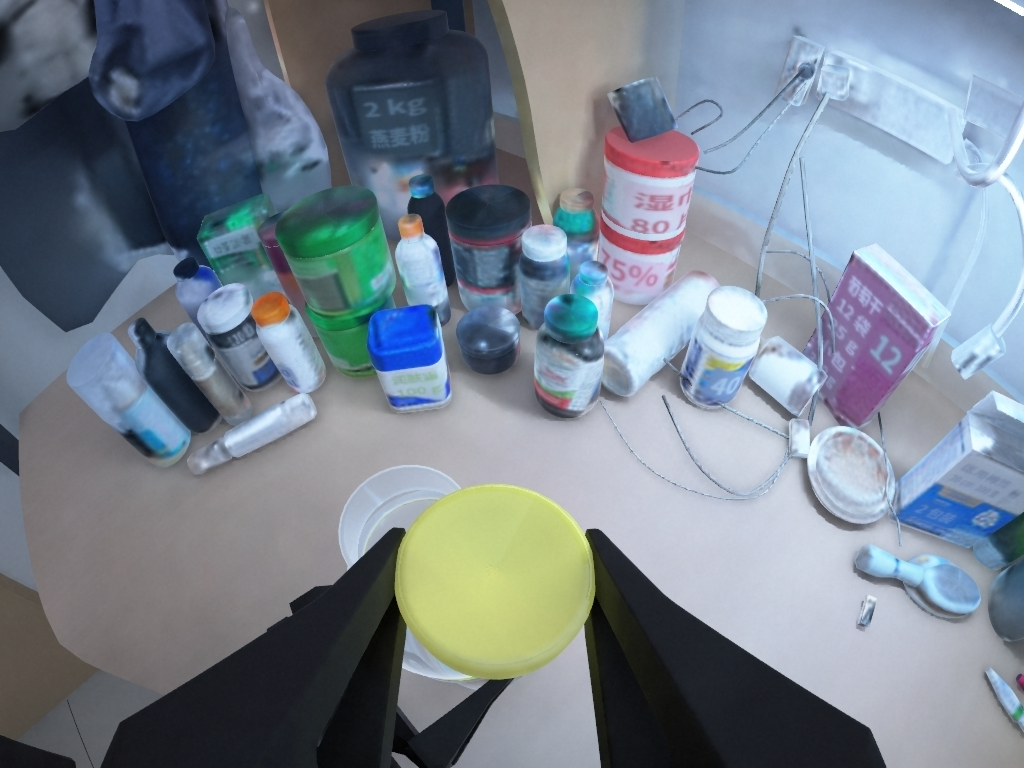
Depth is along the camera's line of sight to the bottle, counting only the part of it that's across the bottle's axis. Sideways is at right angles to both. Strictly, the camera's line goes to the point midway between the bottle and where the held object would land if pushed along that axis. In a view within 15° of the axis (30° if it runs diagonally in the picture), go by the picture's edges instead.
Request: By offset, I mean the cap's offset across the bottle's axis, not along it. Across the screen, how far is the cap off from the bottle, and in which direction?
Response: 10.6 mm to the right
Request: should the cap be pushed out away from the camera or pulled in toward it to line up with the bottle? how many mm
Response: pushed out away from the camera, 29.1 mm
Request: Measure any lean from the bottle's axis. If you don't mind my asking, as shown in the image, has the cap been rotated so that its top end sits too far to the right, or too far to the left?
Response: Its top end sits 5.2° too far to the right.
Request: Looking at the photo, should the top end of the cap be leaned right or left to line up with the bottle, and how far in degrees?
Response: Left, 5.2°
